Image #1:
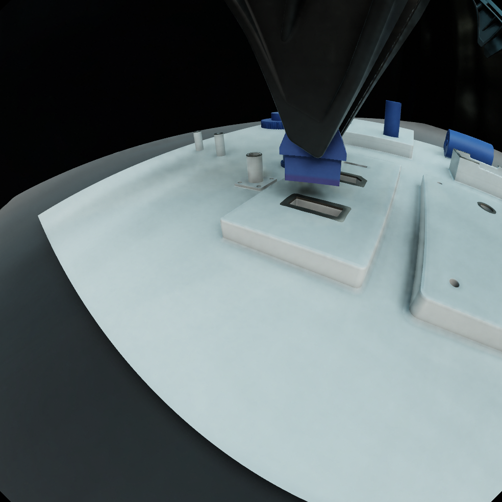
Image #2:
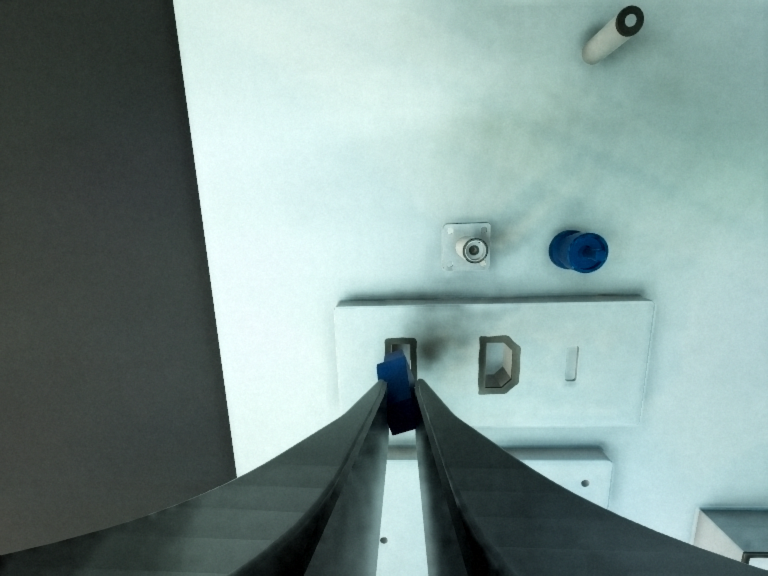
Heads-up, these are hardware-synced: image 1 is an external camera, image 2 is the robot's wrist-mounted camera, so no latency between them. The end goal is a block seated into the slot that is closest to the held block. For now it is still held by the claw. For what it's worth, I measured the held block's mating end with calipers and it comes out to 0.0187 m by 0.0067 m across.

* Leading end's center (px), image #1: (312, 179)
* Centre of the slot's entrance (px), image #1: (315, 205)
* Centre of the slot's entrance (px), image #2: (401, 368)
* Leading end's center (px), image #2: (402, 374)
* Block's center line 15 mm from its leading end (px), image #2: (402, 396)
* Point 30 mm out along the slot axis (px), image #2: (401, 411)
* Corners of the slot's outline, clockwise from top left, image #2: (390, 344), (410, 343), (411, 391), (392, 391)
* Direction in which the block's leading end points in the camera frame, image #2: [0.06, -0.22, 0.97]
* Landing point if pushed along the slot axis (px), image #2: (402, 363)
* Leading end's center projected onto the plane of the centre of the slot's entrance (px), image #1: (311, 204)
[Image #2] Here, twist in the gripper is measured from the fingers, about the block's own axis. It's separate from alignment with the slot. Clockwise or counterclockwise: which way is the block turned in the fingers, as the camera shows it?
counterclockwise
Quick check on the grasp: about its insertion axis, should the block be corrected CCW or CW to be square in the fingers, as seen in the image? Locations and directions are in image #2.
CW
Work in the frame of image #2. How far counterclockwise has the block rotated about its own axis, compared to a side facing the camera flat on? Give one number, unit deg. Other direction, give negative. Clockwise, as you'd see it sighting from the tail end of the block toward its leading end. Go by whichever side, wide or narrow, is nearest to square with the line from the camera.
20.6
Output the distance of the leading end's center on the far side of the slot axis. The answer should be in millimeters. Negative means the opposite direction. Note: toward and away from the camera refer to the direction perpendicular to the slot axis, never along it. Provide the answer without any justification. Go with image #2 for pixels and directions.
-2
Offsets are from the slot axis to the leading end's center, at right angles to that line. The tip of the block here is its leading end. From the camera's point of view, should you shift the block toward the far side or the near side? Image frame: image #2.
The far side
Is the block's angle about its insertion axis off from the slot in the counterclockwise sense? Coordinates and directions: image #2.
Yes.
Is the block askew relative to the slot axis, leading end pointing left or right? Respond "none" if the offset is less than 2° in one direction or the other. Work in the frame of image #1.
none
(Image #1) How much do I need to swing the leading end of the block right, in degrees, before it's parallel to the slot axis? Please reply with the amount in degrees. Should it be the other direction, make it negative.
0.8
